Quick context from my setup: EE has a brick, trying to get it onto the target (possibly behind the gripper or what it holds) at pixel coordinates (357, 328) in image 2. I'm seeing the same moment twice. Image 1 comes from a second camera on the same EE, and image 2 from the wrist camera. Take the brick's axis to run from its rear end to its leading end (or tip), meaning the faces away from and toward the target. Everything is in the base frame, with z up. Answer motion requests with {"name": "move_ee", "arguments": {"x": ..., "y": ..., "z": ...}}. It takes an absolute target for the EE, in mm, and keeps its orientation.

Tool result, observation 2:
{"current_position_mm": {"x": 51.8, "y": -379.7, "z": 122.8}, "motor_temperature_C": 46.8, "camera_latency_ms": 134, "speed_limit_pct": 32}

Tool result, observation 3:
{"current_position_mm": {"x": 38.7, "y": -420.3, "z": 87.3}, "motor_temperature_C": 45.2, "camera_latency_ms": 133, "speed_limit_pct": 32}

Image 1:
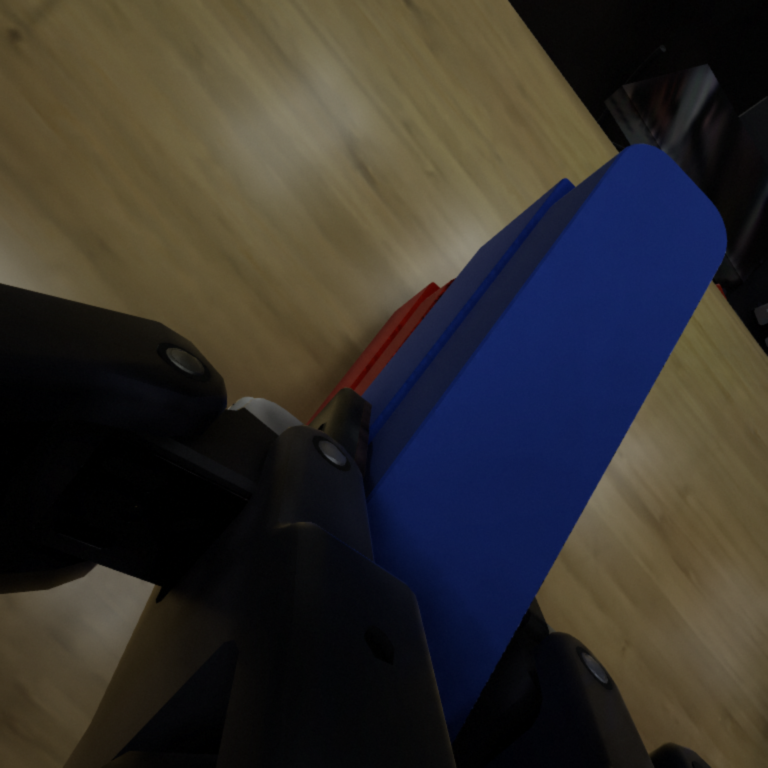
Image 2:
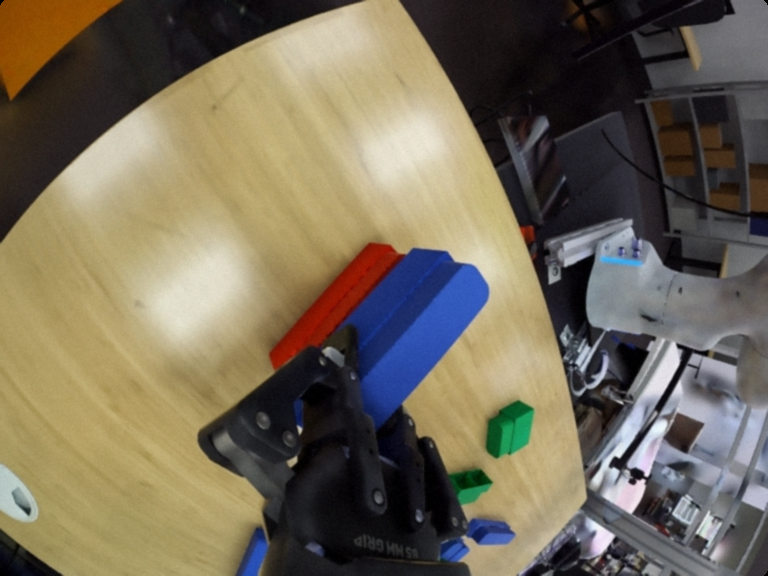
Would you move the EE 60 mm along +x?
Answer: {"name": "move_ee", "arguments": {"x": 98.7, "y": -420.3, "z": 87.3}}
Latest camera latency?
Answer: 133 ms
